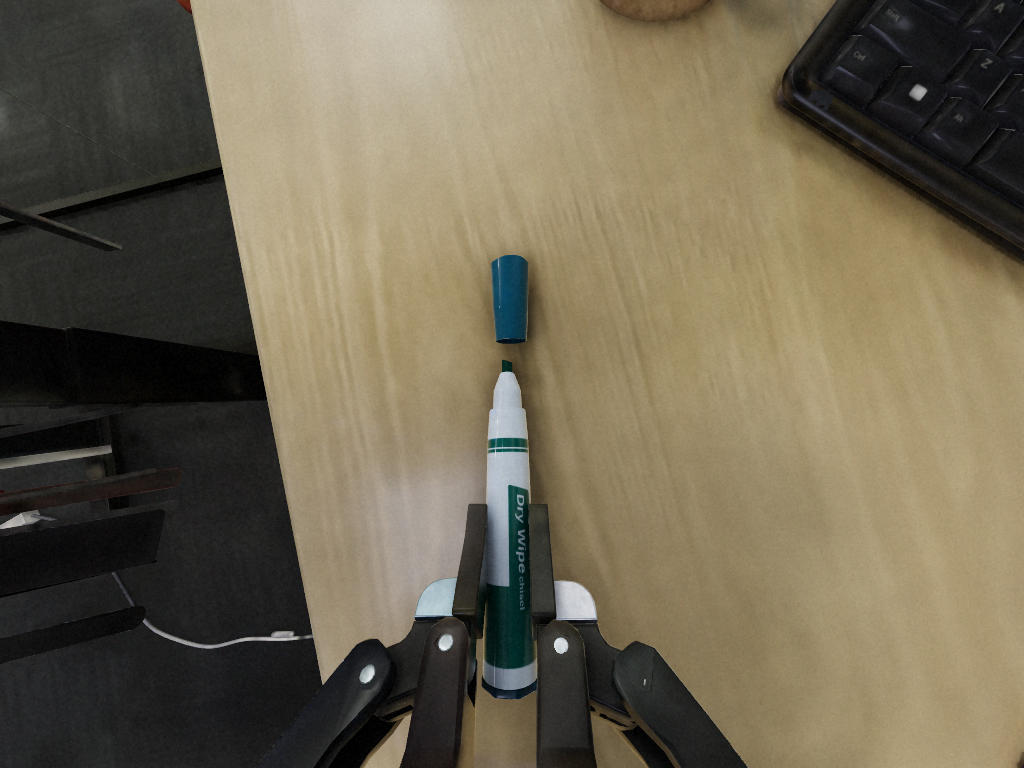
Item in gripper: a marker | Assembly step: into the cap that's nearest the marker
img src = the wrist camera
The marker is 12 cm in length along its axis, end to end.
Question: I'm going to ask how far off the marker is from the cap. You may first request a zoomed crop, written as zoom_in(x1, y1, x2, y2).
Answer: zoom_in(430, 310, 550, 430)
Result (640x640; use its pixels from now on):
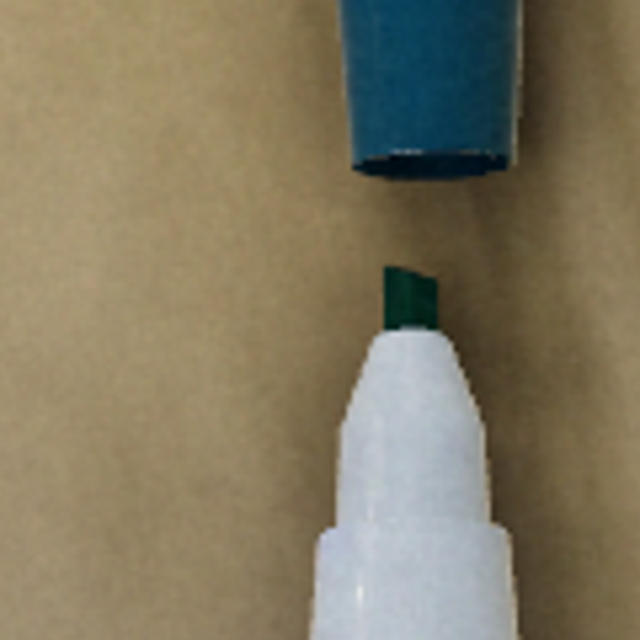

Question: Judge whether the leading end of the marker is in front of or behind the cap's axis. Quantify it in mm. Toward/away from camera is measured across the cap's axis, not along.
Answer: Can't tell exactly from this view: somewhere between 4.0 mm in front and 6.0 mm behind. I'd look again from closer, or from another side.

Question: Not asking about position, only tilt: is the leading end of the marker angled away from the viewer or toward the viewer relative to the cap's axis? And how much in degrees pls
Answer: Away, 14.6 degrees

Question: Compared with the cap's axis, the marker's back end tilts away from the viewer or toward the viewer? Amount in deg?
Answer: Toward, 14.6 degrees

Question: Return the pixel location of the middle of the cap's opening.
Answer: [433, 166]

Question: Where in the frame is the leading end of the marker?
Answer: [405, 261]

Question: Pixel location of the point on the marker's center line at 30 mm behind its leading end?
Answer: [408, 605]

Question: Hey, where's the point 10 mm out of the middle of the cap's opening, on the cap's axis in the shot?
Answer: [436, 285]

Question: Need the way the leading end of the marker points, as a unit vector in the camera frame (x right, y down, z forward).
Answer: [-0.01, -0.95, 0.30]

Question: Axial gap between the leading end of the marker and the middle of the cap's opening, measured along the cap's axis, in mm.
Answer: 7.4 mm

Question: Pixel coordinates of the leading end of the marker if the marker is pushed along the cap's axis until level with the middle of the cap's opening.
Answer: [402, 177]
